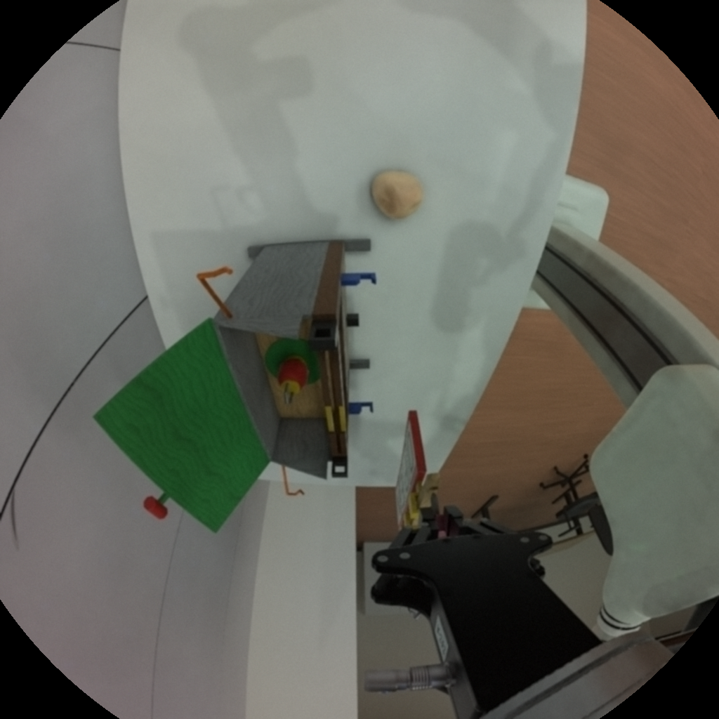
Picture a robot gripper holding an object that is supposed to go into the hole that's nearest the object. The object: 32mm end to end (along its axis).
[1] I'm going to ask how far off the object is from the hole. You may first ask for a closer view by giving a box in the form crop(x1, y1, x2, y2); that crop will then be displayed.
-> crop(380, 450, 480, 550)
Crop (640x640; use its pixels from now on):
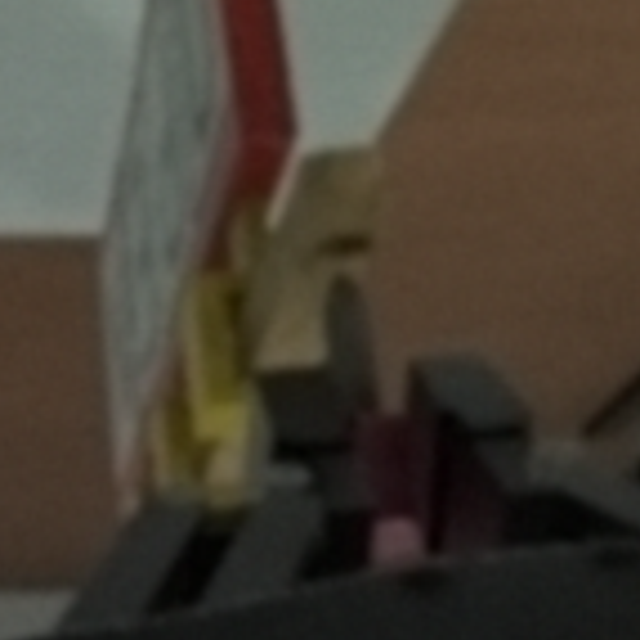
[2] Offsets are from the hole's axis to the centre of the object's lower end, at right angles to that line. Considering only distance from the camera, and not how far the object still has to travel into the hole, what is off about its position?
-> It is too far from the camera
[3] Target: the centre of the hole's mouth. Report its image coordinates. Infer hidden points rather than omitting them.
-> (340, 246)
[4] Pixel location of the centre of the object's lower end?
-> (341, 274)
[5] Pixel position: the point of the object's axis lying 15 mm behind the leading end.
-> (356, 398)
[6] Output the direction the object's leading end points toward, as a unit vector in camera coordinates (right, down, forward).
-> [0.02, -0.65, 0.76]
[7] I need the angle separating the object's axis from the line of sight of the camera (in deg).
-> 66.9
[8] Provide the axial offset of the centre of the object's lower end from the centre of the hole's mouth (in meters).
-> 0.0025
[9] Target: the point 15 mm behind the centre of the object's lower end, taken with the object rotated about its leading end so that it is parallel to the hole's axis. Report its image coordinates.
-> (359, 398)
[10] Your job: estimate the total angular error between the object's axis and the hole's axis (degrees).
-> 1.7
